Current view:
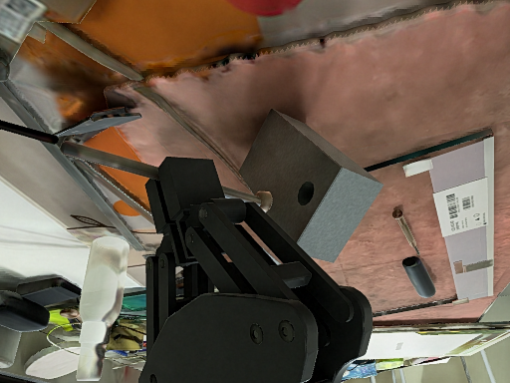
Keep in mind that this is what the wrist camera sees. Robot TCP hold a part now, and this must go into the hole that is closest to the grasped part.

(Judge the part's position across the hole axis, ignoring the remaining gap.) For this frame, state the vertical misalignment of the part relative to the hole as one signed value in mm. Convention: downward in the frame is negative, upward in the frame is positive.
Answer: -9 mm
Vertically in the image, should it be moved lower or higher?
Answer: Higher
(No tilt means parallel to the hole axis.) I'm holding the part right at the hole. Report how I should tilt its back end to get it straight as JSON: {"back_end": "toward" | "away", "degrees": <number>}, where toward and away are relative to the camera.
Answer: {"back_end": "away", "degrees": 2}
